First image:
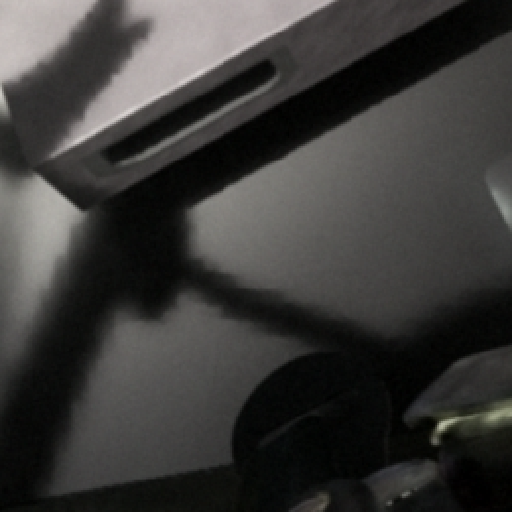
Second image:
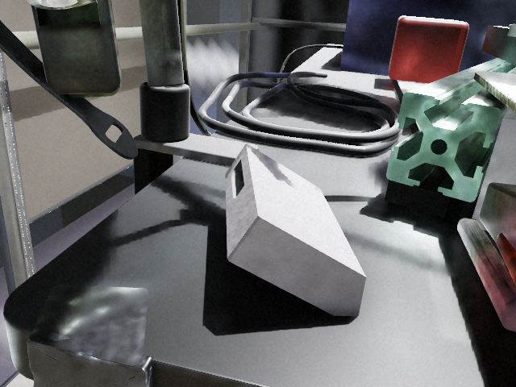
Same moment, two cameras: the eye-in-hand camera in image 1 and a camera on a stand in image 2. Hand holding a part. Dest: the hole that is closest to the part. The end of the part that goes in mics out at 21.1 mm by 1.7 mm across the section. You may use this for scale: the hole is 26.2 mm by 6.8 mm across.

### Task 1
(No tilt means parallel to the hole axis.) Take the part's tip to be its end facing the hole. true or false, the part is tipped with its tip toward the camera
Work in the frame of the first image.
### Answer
false
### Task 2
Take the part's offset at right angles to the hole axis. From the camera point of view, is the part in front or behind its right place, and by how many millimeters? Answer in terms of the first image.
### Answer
Behind, 13.0 mm
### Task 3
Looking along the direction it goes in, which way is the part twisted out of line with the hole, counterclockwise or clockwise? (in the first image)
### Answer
It's twisted 2° clockwise out of line.
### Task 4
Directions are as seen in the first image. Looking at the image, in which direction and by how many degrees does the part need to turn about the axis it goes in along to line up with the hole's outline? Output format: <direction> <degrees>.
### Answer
counterclockwise 2
